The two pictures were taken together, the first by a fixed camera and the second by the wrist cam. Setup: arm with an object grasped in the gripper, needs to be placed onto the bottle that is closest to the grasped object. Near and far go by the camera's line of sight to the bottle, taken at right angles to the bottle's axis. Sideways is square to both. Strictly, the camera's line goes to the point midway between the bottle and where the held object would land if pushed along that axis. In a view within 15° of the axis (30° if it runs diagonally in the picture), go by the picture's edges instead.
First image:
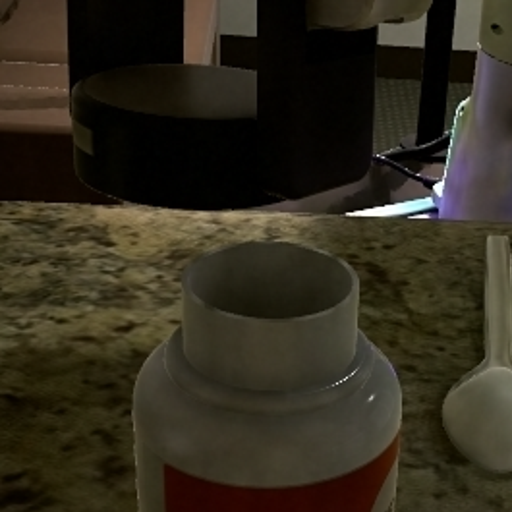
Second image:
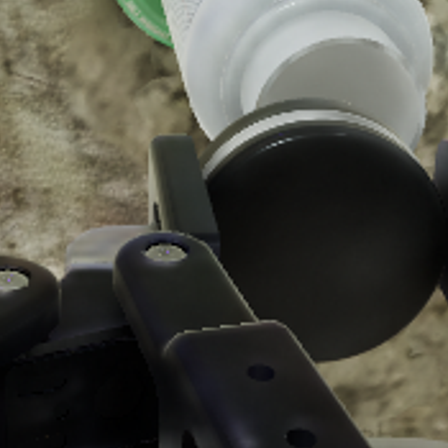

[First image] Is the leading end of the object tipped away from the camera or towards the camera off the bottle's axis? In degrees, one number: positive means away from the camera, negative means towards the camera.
-5

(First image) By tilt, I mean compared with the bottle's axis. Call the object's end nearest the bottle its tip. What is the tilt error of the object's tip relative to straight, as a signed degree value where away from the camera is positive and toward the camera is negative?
-5°

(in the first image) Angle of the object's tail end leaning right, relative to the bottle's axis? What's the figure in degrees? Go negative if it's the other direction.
1
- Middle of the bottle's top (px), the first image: (271, 279)
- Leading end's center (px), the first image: (198, 173)
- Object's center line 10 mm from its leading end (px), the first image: (197, 115)
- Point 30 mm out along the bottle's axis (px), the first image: (273, 119)
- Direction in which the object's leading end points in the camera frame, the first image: [-0.10, 0.89, 0.44]
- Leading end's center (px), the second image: (303, 210)
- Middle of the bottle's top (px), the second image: (340, 119)
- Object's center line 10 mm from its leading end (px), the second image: (314, 239)
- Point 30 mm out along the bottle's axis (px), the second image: (389, 203)
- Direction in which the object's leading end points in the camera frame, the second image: [-0.02, -0.28, 0.96]
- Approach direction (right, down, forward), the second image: [-0.08, -0.35, 0.93]
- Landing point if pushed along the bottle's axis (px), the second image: (280, 156)
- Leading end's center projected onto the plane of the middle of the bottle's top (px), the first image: (199, 273)
